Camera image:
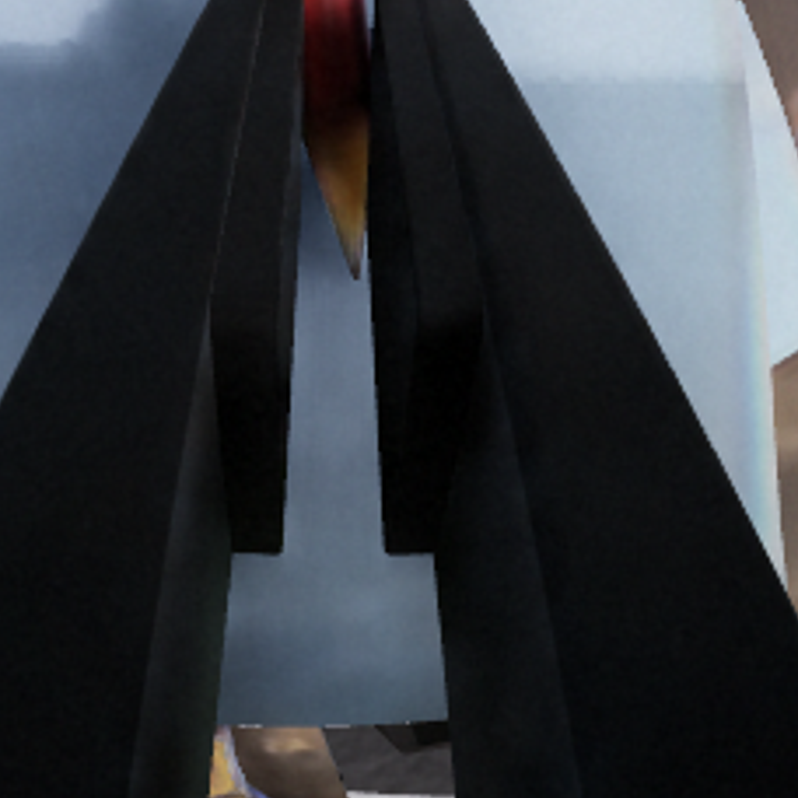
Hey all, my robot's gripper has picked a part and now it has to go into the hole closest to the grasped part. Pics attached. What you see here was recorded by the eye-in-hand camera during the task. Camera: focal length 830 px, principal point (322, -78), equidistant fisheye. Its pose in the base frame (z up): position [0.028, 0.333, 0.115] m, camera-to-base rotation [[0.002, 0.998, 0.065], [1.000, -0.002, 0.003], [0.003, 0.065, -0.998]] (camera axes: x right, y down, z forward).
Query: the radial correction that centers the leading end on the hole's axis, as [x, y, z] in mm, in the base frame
[1.3, -5.7, 2.7]

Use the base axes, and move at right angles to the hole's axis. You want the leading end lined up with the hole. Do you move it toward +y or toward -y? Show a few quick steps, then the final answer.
Move to the right ≈ -6.1 mm, along [-0.21, 0.97, -0.11]
Move further from the camera ≈ -2.1 mm, along [0.02, -0.11, -0.99]
y: -6.1 × 0.97 + -2.1 × -0.11 = -5.7 mm
Answer: -y

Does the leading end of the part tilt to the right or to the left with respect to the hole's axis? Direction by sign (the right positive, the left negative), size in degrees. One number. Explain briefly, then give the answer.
Leading end at (356, 278)
20 mm back along its center line: (334, 88)
If it were straight, that would be at (311, 90)
The difference has a component of 22.6 px to the right
At about 10.96 px/mm, that's 22.6 / 10.96 = 2.1 mm
Its rear end leans asin(2.1 / 20) = 6° that way, so its leading end points to the left
Answer: -6

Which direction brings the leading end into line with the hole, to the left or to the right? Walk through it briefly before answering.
Leading end at (356, 278), hole at (424, 717)
Gap along the axis ≈ 78.2 mm
Pushed straight in, it lands at (462, 696)
Its miss has a component of 42.9 px to the right
Scale that way ≈ 7.0 px/mm
Offset = 42.9 / 7.0 = 6.1 mm
Answer: Left

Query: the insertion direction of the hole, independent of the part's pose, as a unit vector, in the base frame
[0.98, 0.21, 0.00]

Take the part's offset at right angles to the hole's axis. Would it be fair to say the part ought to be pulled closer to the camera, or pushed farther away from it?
pulled

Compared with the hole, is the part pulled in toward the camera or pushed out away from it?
Pushed out

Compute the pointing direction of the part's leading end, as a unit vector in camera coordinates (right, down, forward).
[0.11, 0.99, 0.10]

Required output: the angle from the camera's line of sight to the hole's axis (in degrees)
31
